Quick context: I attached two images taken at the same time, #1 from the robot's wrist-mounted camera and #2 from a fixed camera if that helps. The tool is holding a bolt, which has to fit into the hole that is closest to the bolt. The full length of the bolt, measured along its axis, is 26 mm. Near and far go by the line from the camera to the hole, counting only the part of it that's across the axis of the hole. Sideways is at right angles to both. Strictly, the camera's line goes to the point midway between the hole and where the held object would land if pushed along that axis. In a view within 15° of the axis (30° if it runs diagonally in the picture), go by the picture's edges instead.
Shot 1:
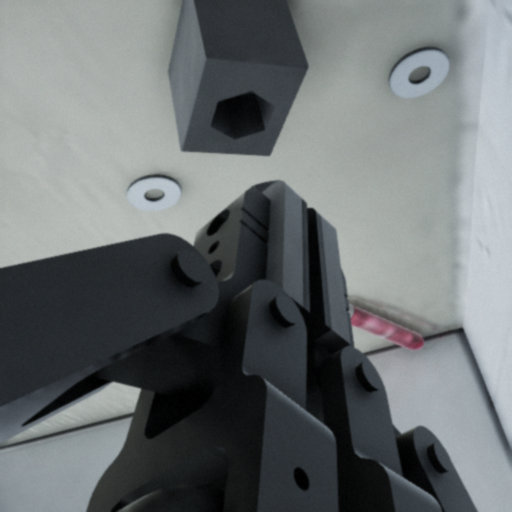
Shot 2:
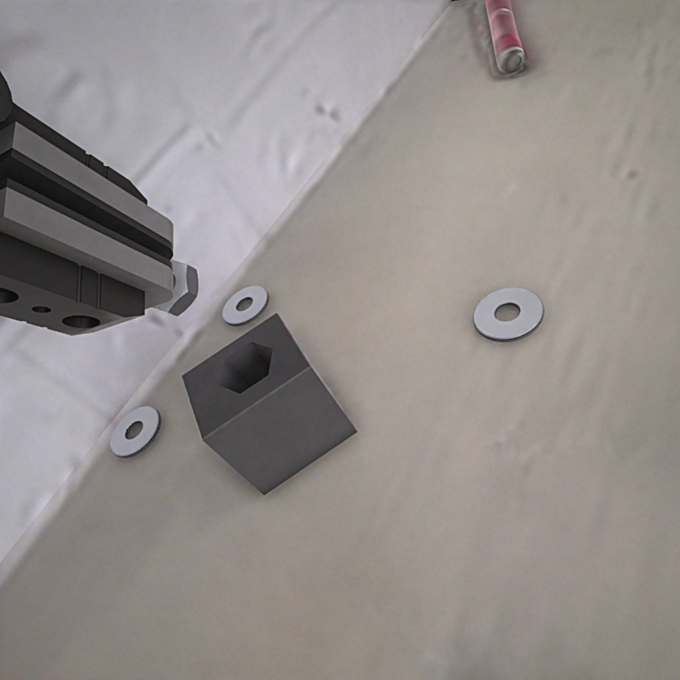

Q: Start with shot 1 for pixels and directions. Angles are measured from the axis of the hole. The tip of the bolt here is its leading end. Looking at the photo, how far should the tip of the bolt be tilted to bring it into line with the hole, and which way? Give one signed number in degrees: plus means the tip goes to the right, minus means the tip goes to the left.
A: -9°

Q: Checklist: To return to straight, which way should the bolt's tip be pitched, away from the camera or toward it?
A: The tip should be pitched 22° toward the camera.

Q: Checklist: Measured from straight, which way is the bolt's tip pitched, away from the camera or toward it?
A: The tip is pitched 22° away from the camera.

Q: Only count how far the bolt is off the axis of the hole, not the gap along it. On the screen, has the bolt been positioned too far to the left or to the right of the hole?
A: It has been positioned too far to the right.
